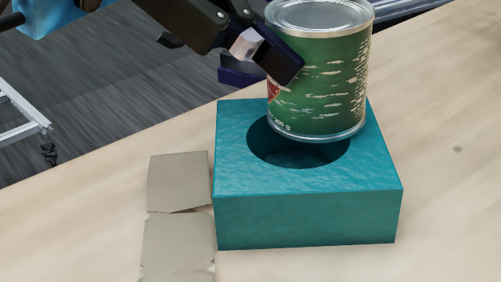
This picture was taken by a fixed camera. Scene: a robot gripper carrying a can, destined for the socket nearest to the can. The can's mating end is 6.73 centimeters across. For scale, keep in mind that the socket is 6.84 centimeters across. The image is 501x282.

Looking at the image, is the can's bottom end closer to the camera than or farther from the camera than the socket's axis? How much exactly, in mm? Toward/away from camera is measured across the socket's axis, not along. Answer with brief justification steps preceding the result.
Bottom at (315, 115), socket at (297, 136)
Gap along the axis ≈ 2.1 mm
Pushed straight in, it lands at (315, 118)
Its miss has a component of 18.9 px farther from the camera
Scale that way ≈ 0.83 px/mm
Offset = 18.9 / 0.83 = 22.8 mm
Final answer: Farther, 22.8 mm
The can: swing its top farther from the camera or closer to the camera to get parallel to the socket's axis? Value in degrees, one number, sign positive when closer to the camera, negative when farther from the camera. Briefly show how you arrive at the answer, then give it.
If it were straight, the can would be seen about 57° from end-on
It's seen about 58° from end-on
Its top leans 58 - 57 = 1° farther from the camera, so its bottom points closer to the camera
Final answer: 1
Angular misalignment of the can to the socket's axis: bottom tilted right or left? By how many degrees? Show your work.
Bottom at (315, 115)
50 mm back along its center line: (317, 48)
If it were straight, that would be at (318, 49)
The difference has a component of 1.1 px left
At about 1.59 px/mm, that's 1.1 / 1.59 = 0.7 mm
Its top leans asin(0.7 / 50) = 1° that way, so its bottom points right
Final answer: Right, 1°
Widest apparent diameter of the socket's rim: 104 px
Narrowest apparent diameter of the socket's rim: 60 px
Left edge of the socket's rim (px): (246, 135)
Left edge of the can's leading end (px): (267, 114)
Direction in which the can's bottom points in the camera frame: [0.05, 0.82, 0.57]
